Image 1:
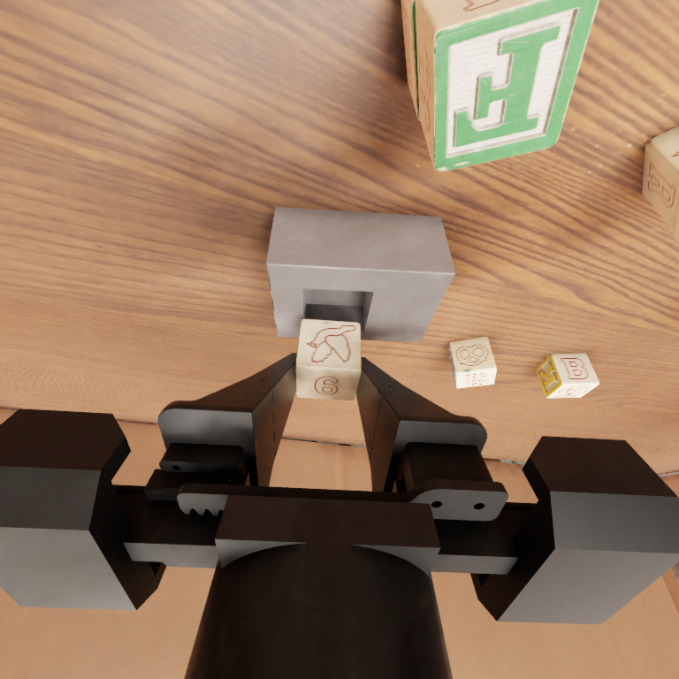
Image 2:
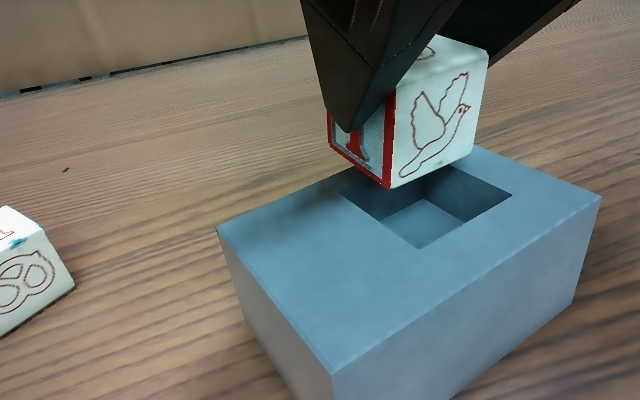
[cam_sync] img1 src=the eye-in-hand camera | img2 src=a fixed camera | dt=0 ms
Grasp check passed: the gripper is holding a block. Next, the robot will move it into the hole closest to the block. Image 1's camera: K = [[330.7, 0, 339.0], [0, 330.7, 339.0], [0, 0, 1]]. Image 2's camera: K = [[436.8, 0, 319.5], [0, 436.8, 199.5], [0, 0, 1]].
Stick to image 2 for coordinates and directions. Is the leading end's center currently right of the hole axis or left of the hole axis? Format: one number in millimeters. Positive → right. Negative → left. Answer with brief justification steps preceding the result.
Leading end at (397, 150), hole at (421, 193)
Gap along the axis ≈ 7.4 mm
Pushed straight in, it lands at (397, 172)
Its miss has a component of 23.7 px left
Scale that way ≈ 3.49 px/mm
Offset = 23.7 / 3.49 = 6.8 mm
Final answer: -6.8
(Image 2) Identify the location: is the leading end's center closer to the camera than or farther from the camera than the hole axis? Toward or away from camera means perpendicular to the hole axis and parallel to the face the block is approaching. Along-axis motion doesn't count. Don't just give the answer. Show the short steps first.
Image 2: leading end at (397, 150), hole at (421, 193)
Image 1: leading end at (329, 337), hole at (336, 311)
Let g be the gap along the axis, d the offset away from image 2's camera, and s the offset to the right in image 2
s ≈ -6.8 mm
In image 2 it looks 12.6 mm out along the axis: 0.83 g + 0.56 d + 0.02 s = 12.6
In image 1 it looks -3.7 mm across the axis (right is positive): -0.71 d - 0.7 s = -3.7
Solving: g = 7.3 mm, d = 11.9 mm
Final answer: farther
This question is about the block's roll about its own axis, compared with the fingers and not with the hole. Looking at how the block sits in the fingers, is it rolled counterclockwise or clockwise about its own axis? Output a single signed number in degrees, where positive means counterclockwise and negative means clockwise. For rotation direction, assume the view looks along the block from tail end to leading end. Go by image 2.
-1
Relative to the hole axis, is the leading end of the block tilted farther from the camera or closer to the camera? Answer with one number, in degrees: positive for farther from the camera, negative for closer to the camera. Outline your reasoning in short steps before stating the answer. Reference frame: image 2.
Leading end at (397, 150)
20 mm back along its center line: (401, 86)
If it were straight, that would be at (395, 85)
The difference has a component of 1.2 px closer to the camera
At about 1.33 px/mm, that's 1.2 / 1.33 = 0.9 mm
Its tail end leans asin(0.9 / 20) = 3° that way, so its leading end points farther from the camera
Final answer: 3
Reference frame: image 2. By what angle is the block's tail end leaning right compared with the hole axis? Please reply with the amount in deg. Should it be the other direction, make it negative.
4
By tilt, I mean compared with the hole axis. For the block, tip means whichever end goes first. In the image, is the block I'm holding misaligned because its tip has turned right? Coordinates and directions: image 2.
No
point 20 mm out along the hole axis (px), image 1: (336, 344)
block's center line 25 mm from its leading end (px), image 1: (327, 377)
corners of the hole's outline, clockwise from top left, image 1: (302, 288), (373, 291), (364, 331), (304, 328)
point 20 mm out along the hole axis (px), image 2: (422, 128)
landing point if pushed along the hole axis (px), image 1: (329, 326)
